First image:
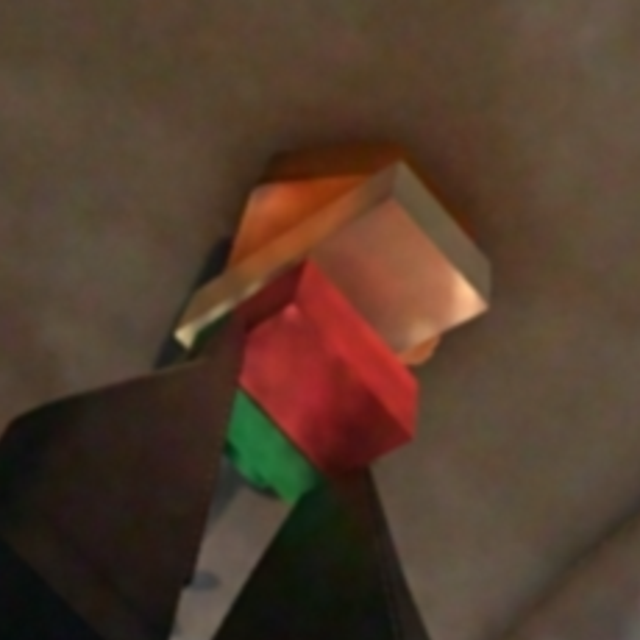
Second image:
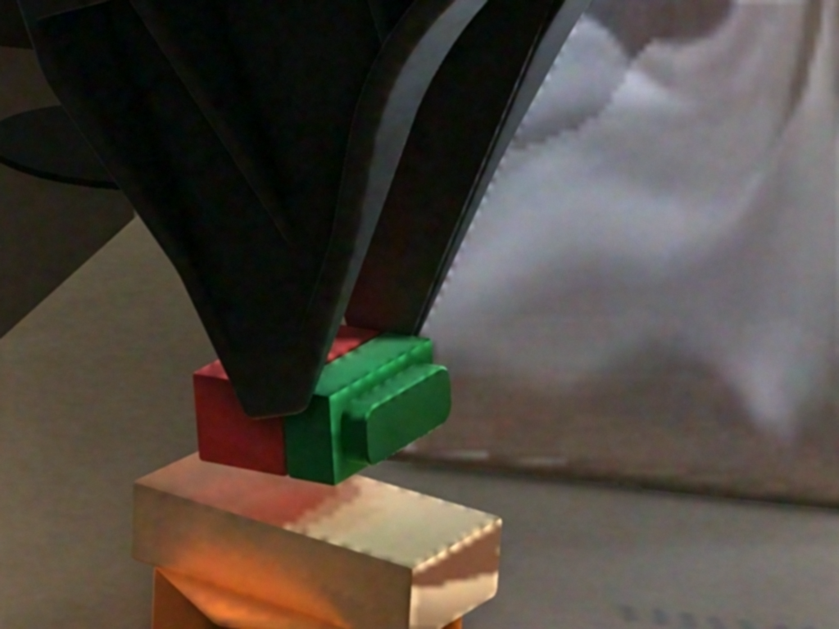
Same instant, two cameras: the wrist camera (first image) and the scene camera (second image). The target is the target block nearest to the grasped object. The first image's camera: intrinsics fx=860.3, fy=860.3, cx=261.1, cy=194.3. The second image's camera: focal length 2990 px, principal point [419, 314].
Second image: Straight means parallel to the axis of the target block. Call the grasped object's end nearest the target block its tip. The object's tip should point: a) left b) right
a
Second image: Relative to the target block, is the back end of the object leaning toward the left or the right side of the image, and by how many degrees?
Toward the left side, 6 degrees
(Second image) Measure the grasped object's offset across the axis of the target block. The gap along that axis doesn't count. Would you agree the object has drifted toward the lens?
Yes
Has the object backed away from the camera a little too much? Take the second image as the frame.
No
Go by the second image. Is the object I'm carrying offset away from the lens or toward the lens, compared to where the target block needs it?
It's offset toward the lens.
